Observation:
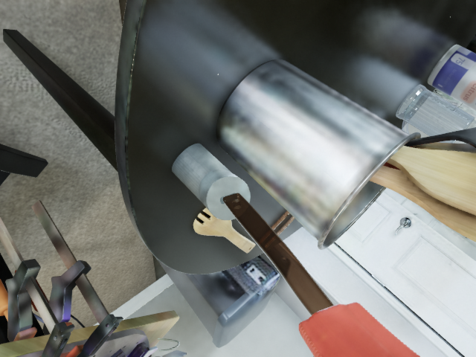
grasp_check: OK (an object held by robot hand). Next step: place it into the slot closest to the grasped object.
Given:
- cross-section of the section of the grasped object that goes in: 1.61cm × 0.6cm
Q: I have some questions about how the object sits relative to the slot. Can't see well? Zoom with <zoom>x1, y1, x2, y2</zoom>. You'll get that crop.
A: <zoom>190, 160, 290, 260</zoom>
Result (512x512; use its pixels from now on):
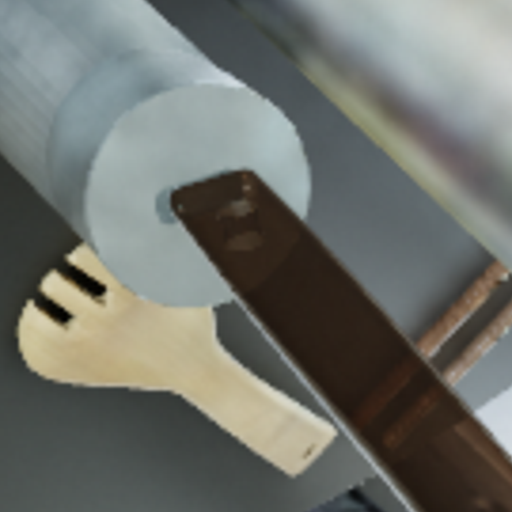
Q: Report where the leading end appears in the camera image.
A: x=210, y=190
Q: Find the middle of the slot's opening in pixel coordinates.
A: x=200, y=196
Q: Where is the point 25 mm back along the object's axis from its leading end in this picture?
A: x=250, y=236
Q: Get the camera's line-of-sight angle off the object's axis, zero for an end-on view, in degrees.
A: 23
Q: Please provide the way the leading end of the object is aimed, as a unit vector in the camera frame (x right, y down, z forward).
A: [-0.27, -0.25, 0.93]
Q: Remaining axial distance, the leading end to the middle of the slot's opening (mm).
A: 11.6 mm
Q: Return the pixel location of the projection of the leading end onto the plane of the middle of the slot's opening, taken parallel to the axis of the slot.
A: x=191, y=173
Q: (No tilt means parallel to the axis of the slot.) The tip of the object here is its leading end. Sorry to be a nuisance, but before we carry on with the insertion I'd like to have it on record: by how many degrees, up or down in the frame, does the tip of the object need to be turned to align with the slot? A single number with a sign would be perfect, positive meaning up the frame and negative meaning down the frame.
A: -2°
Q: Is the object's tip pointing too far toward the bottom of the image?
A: No
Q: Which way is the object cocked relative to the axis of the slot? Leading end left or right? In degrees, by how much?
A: 2° right
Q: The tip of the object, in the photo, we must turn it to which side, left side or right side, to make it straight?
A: left
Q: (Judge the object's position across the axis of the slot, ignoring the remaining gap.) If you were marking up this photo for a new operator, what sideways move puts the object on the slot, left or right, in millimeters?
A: Right, 1.6 mm
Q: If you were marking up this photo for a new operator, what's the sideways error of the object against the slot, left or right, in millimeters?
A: Left, 1.6 mm
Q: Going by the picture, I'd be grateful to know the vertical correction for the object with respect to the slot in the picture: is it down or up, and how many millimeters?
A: Down, 4.5 mm
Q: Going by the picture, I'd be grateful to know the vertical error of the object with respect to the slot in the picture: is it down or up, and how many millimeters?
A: Up, 4.5 mm
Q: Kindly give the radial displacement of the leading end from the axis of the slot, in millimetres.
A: 4.7
